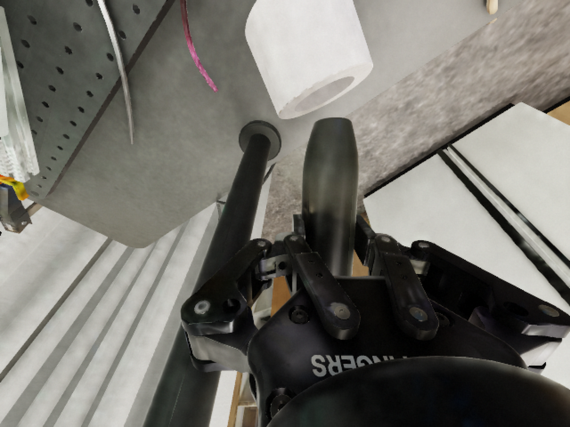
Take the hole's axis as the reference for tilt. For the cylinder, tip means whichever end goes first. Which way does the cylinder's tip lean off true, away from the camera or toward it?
Away
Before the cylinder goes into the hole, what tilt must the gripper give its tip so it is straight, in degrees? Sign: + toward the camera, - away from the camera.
+8°
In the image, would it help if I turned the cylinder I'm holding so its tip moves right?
No
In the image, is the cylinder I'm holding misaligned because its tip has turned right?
Yes
